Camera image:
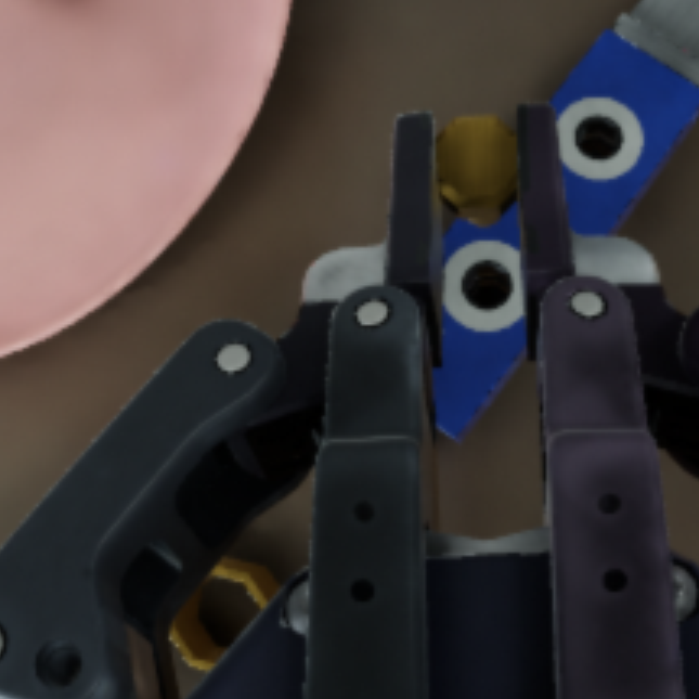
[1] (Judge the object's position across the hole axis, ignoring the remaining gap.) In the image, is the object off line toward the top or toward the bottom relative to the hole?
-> Toward the top
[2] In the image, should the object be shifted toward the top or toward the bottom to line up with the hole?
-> Toward the bottom
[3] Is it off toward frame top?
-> Yes
